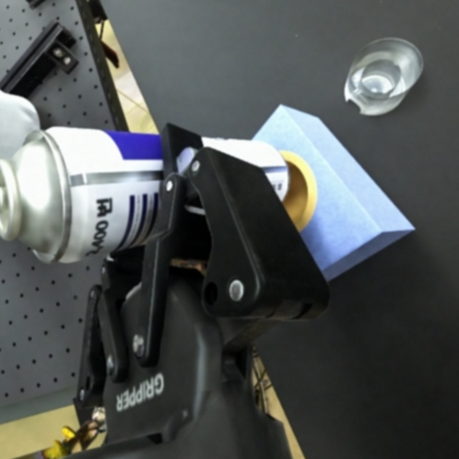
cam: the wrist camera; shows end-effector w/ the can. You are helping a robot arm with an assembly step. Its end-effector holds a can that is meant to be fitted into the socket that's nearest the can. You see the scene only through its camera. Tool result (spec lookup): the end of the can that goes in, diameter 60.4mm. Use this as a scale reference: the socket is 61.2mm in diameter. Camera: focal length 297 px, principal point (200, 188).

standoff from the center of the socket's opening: 22.2 mm
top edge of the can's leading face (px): (258, 142)
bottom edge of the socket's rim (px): (273, 229)
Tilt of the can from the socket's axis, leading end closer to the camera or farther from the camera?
farther
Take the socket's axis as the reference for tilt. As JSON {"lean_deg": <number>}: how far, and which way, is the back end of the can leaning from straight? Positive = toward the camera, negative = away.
{"lean_deg": 9}
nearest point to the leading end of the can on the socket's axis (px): (259, 193)
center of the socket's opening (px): (276, 194)
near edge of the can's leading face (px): (290, 179)
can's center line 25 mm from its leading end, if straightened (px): (236, 176)
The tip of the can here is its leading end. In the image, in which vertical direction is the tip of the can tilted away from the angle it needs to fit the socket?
Up
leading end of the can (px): (257, 178)
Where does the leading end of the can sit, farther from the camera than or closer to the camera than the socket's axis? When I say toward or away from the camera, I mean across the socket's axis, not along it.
farther
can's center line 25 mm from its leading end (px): (239, 180)
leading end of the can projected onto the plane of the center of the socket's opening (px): (275, 180)
